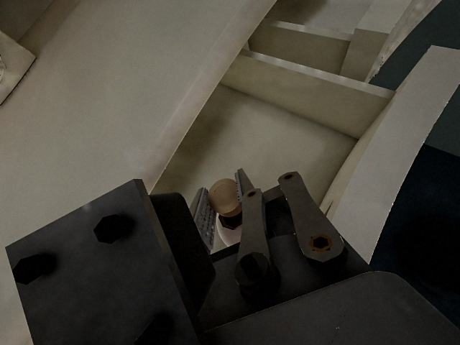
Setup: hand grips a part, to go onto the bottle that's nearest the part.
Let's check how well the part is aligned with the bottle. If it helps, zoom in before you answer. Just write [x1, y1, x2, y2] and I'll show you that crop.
[200, 150, 300, 250]
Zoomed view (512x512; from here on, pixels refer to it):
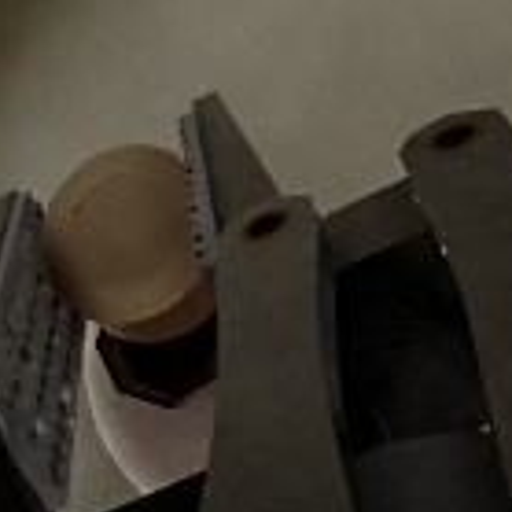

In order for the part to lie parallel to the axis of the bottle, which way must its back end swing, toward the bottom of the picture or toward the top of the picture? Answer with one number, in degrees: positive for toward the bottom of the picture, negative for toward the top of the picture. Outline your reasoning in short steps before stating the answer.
Leading end at x=154, y=255
10 mm back along its center line: x=133, y=237
If it were straight, that would be at x=136, y=246
The difference has a component of 7.2 px toward the top of the picture
At about 6.36 px/mm, that's 7.2 / 6.36 = 1.1 mm
Its back end leans asin(1.1 / 10) = 6° that way, so its leading end points toward the bottom of the picture
So: +6

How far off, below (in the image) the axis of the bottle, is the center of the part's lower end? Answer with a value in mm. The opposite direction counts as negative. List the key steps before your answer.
Leading end at x=154, y=255, bottle at x=159, y=335
Gap along the axis ≈ 7.7 mm
Pushed straight on, it lands at x=167, y=262
Its miss has a component of 71.7 px toward the top of the picture
Scale that way ≈ 5.84 px/mm
Offset = 71.7 / 5.84 = 12.3 mm
So: -12.3

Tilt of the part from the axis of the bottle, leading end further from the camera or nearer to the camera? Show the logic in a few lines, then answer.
Leading end at x=154, y=255
10 mm back along its center line: x=133, y=237
If it were straight, that would be at x=136, y=246
The difference has a component of 5.3 px further from the camera
At about 5.91 px/mm, that's 5.3 / 5.91 = 0.9 mm
Its back end leans asin(0.9 / 10) = 5° that way, so its leading end points nearer to the camera
So: nearer

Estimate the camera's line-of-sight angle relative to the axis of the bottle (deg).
17°

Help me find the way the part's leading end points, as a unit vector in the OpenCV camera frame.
[0.33, 0.41, 0.85]

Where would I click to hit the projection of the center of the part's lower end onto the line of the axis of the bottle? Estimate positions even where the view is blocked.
x=145, y=332
